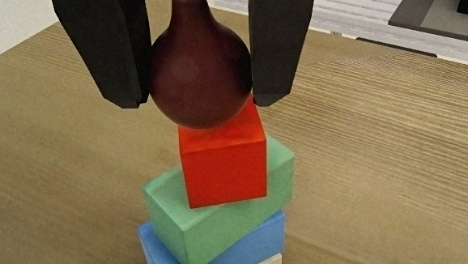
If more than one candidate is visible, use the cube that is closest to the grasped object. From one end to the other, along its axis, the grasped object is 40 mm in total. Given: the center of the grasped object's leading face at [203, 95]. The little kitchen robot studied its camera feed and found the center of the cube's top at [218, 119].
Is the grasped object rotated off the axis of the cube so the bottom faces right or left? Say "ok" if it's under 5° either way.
ok
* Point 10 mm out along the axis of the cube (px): [215, 96]
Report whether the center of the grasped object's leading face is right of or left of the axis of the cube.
Left
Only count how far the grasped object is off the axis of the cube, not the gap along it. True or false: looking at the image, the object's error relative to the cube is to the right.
False
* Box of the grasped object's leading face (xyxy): [158, 62, 248, 130]
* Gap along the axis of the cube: 15.4 mm
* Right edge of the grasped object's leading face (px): [248, 89]
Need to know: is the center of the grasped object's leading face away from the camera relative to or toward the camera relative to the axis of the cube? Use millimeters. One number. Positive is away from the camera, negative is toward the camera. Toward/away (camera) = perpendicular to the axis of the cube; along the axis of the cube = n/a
-6.4
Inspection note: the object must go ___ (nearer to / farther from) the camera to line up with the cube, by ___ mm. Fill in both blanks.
Farther from, 6.4 mm
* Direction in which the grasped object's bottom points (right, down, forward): [0.02, 0.59, 0.81]
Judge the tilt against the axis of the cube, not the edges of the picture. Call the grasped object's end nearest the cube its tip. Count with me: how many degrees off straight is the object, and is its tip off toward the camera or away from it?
11.9 degrees, away from the camera.
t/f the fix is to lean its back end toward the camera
false
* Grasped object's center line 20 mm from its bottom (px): [196, 47]
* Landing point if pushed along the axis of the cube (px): [207, 131]
